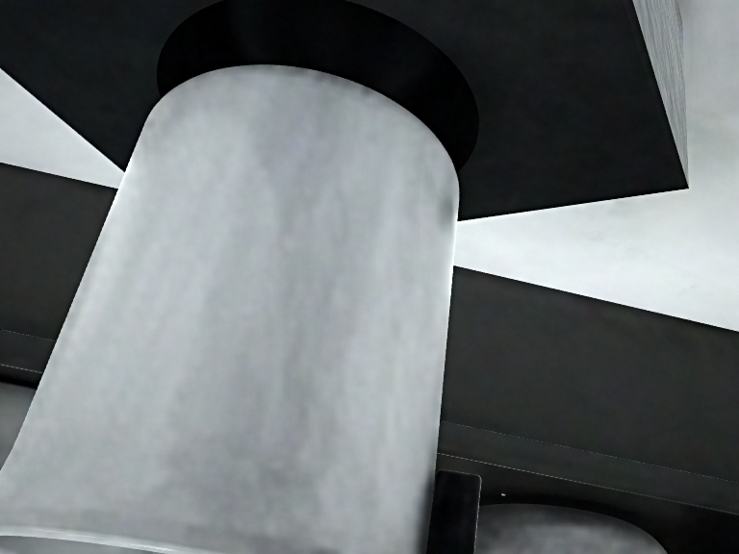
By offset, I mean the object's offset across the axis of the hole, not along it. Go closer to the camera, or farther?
Farther.
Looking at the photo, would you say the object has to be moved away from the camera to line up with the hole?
Yes
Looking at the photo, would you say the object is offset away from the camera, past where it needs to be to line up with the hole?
No
